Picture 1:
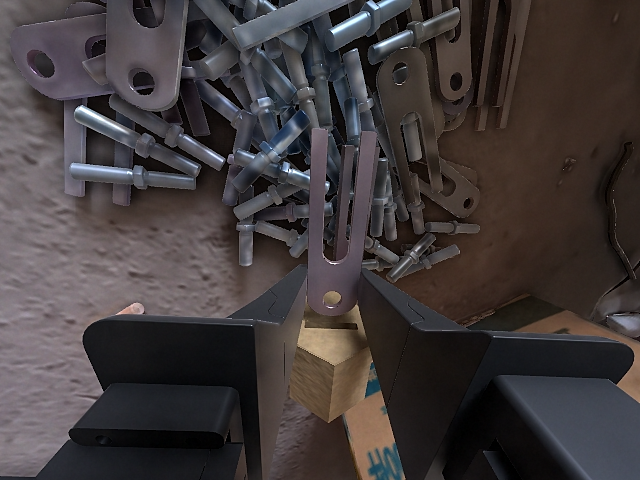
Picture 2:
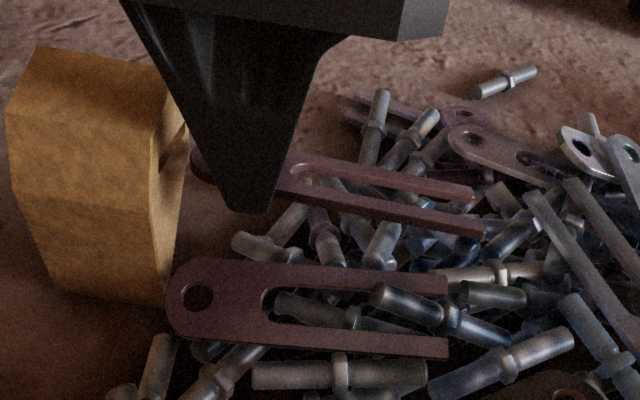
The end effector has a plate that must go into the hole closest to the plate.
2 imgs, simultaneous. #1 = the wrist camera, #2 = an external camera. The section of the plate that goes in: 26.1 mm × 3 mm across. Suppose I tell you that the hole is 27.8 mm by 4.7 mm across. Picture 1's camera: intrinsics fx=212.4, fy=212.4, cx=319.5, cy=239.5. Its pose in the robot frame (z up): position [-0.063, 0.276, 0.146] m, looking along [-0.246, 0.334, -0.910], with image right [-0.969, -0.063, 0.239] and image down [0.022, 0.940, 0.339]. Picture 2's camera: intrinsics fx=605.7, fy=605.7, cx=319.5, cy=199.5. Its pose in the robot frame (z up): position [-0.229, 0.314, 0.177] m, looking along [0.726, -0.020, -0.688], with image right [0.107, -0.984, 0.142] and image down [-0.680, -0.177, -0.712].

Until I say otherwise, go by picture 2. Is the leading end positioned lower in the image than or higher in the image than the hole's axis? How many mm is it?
lower, 1.5 mm

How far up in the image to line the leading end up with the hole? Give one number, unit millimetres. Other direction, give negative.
1.5

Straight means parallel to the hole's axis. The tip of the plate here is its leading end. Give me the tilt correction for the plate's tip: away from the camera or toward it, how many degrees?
Away from the camera, 2°

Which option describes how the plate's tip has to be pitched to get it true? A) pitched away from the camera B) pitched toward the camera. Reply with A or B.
A

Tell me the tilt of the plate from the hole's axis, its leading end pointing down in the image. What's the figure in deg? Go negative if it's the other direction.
-1

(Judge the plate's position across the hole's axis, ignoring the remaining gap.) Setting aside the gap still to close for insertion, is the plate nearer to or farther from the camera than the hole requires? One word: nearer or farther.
farther

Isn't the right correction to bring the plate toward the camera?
Yes
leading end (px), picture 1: (330, 314)
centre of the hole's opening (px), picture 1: (331, 325)
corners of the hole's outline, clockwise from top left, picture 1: (304, 321), (356, 323), (358, 329), (304, 327)
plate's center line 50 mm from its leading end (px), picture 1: (337, 220)
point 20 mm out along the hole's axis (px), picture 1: (334, 292)
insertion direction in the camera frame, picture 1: [-0.06, 0.94, 0.33]
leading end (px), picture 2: (191, 153)
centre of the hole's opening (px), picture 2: (172, 145)
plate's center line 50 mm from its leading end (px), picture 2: (357, 187)
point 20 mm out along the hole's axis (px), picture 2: (240, 157)
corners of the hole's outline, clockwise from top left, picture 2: (185, 119), (184, 133), (158, 174), (158, 159)
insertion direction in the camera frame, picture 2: [-0.98, -0.17, -0.02]
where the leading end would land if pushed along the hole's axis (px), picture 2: (172, 150)
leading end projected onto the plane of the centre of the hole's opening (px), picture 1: (330, 322)

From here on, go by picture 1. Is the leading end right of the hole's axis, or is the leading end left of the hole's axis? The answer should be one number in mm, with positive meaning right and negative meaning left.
-0.7

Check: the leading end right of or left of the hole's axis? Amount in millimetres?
left, 0.7 mm

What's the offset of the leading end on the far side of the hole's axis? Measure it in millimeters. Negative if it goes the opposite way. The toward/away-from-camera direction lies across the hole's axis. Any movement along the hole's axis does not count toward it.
1.9
